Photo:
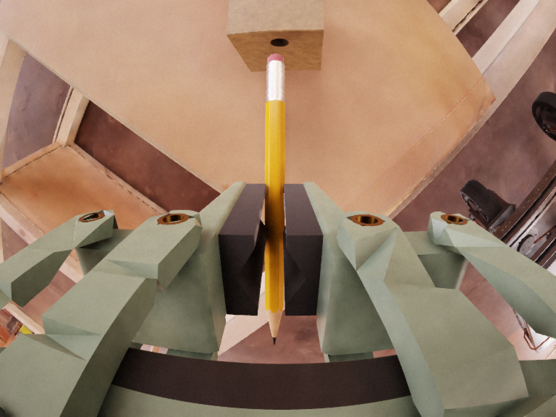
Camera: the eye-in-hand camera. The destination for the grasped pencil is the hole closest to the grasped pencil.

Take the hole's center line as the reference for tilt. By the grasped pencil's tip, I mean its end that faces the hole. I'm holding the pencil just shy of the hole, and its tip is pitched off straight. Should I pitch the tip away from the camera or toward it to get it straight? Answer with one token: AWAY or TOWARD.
TOWARD

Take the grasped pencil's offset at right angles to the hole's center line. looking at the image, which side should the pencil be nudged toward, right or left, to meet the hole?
right

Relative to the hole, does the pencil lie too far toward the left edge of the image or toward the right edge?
It lies too far toward the left edge.

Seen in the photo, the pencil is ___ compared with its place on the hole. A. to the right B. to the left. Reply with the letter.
B

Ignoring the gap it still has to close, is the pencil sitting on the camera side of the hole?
Yes
